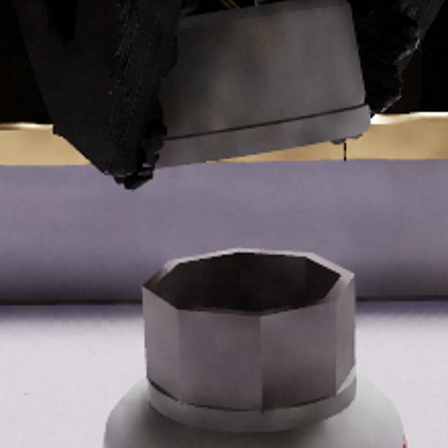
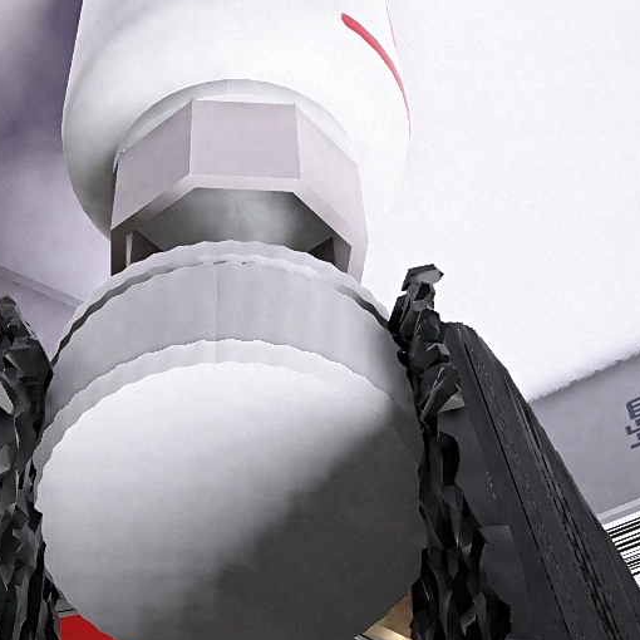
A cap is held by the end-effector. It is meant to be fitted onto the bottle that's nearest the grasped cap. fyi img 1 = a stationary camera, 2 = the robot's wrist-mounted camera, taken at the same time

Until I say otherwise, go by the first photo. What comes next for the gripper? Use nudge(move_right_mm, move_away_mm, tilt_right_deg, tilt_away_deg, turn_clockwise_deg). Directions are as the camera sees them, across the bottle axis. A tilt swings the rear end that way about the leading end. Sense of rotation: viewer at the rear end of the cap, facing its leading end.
nudge(0.6, -0.1, 7, -12, 0)
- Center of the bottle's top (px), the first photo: (248, 280)
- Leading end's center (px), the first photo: (239, 150)
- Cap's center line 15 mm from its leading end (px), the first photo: (219, 18)
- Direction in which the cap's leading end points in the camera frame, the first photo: [0.16, 0.98, 0.07]
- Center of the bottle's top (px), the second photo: (236, 276)
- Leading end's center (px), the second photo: (231, 401)
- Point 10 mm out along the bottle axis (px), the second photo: (237, 355)
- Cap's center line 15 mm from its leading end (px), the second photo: (231, 525)
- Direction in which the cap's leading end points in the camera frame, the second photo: [0.02, -0.46, 0.89]
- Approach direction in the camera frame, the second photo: [0.02, -0.66, 0.75]
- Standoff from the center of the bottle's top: 15.5 mm
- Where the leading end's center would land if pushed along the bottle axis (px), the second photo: (231, 273)
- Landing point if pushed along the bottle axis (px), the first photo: (243, 279)
